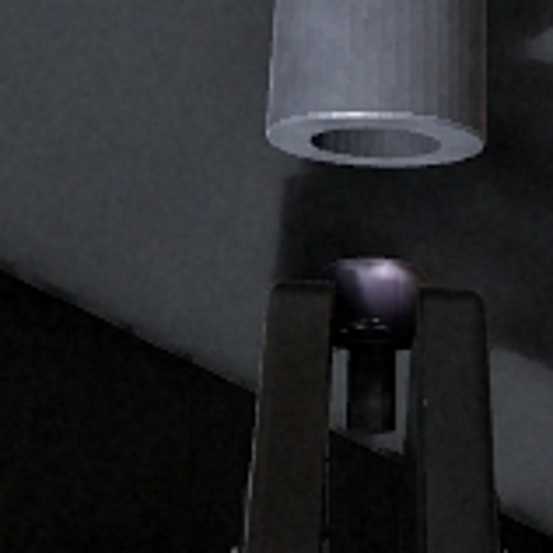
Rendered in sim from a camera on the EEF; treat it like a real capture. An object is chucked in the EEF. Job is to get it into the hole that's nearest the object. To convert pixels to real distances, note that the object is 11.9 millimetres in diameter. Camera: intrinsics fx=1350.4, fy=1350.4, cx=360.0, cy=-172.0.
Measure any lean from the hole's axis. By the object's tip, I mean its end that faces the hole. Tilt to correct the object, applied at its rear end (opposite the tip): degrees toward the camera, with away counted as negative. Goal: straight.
-3°
